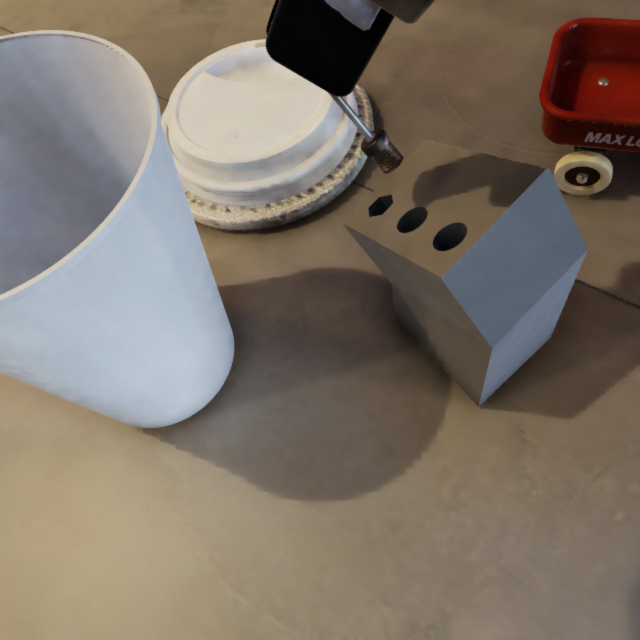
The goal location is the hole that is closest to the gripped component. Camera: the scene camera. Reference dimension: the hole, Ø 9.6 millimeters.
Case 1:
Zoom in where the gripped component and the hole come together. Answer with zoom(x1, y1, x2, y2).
zoom(250, 20, 470, 240)
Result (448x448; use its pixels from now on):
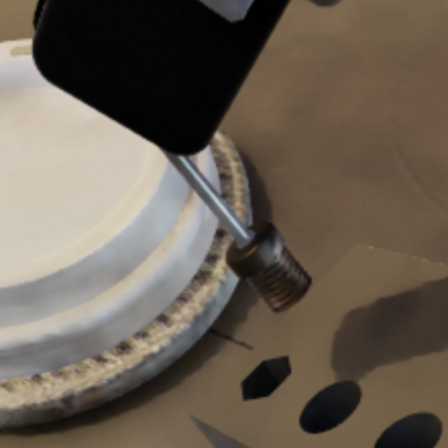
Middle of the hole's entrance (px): [330, 407]
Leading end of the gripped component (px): [291, 293]
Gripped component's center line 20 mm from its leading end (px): [194, 177]
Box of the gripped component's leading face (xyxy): [270, 275, 311, 312]
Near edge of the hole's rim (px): [341, 423]
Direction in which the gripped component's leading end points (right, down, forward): [0.65, 0.58, 0.50]
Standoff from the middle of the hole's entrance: 16.0 mm
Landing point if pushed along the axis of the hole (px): [349, 379]
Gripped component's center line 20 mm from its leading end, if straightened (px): [207, 172]
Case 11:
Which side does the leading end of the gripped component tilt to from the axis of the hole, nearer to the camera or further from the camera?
Nearer
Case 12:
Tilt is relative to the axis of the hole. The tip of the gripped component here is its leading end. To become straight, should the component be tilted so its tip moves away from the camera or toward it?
It should be tilted so its tip moves away from the camera.
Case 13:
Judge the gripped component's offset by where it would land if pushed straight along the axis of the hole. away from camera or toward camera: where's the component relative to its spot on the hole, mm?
away from camera, 2.7 mm
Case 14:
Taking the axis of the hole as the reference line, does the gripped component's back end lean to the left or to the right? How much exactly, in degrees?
Left, 4°
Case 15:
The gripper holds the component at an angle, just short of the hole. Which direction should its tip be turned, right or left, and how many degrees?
Left, 4 degrees
